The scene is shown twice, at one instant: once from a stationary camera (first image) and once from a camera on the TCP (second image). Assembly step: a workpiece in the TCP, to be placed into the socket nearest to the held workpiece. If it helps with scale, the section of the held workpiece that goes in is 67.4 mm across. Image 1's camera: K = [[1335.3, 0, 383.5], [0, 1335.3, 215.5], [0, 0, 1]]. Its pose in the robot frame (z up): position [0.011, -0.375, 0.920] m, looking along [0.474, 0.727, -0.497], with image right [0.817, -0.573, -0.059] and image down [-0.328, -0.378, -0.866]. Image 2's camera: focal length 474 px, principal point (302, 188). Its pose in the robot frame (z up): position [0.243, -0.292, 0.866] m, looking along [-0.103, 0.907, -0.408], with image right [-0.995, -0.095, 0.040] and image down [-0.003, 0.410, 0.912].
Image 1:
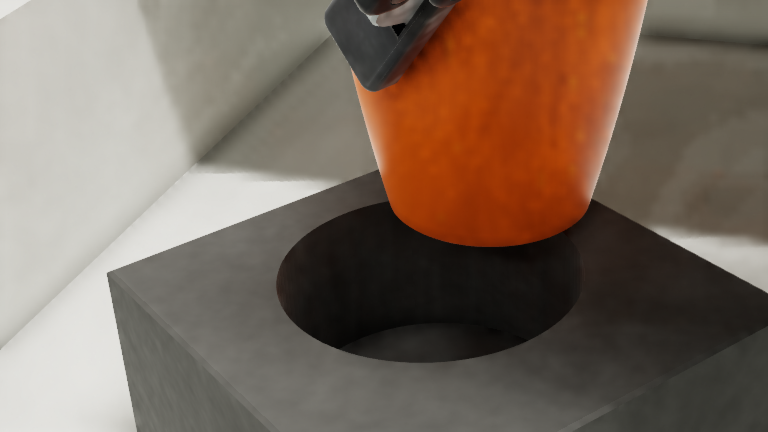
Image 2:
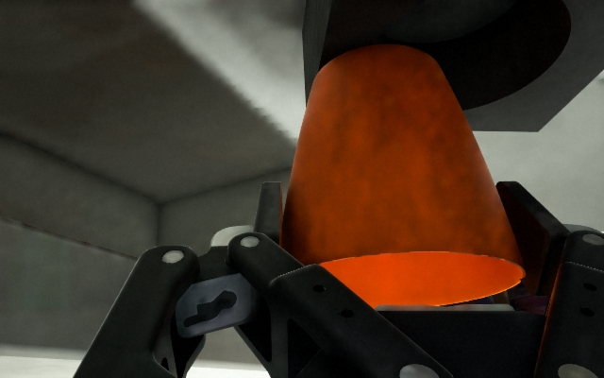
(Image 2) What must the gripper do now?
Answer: Move the workpiece 33 mm right. Then guide it straight in.
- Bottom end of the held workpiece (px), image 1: (488, 198)
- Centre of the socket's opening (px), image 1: (429, 271)
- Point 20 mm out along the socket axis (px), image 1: (425, 197)
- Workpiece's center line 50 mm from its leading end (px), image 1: (490, 12)
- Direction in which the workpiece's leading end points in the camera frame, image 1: [0.03, 0.87, 0.49]
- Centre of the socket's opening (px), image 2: (462, 59)
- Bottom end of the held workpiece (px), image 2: (375, 87)
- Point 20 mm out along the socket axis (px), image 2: (472, 104)
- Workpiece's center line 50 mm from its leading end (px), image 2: (387, 204)
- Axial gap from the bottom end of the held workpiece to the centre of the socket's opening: 3 mm
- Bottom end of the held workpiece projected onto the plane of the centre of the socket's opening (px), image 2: (375, 81)
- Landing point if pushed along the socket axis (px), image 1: (489, 207)

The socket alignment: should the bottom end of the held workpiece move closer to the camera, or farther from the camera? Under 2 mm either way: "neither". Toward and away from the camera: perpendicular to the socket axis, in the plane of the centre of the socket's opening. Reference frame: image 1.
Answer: Closer
